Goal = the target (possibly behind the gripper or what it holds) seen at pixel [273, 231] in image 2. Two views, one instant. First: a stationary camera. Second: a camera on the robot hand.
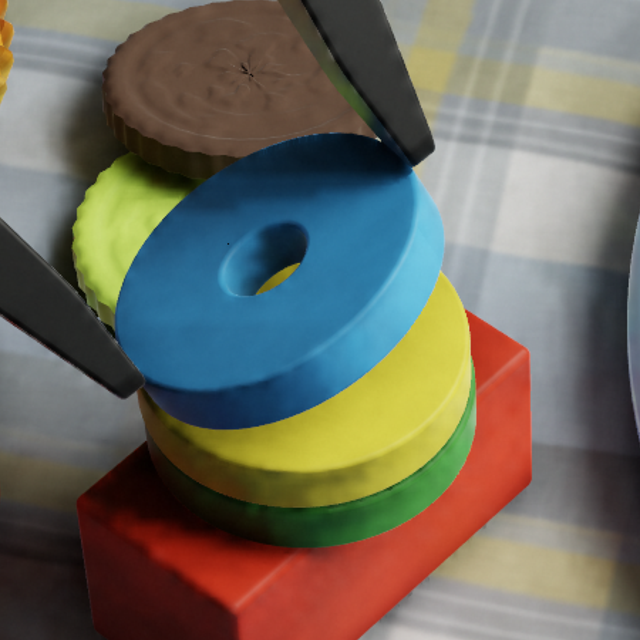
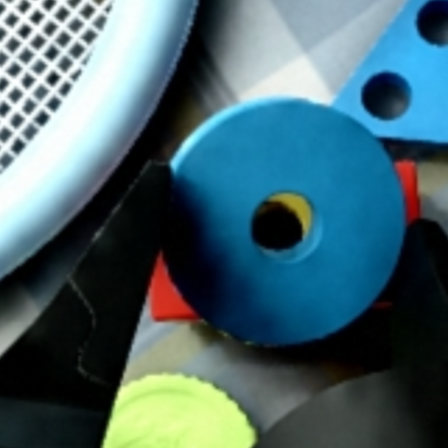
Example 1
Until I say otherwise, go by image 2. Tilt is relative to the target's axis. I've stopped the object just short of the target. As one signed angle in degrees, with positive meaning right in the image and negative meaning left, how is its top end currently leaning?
15°
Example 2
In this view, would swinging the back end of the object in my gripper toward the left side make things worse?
No
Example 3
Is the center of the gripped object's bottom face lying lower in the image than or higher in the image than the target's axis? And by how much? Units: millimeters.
1.2 mm higher
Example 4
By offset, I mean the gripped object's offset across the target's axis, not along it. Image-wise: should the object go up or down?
Down
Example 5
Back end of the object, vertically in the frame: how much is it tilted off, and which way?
20°, down
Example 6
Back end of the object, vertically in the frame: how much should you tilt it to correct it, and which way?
20°, up
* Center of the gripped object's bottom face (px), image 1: (292, 298)
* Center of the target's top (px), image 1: (301, 340)
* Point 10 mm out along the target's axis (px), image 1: (297, 288)
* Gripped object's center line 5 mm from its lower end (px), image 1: (274, 273)
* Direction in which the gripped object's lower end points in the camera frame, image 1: [0.46, 0.65, 0.60]
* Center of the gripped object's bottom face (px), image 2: (278, 218)
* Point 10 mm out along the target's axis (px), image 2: (268, 225)
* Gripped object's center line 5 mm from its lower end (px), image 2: (283, 224)
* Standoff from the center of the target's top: 10.5 mm
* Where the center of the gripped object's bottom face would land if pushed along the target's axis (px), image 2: (283, 225)
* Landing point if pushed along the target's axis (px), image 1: (296, 352)
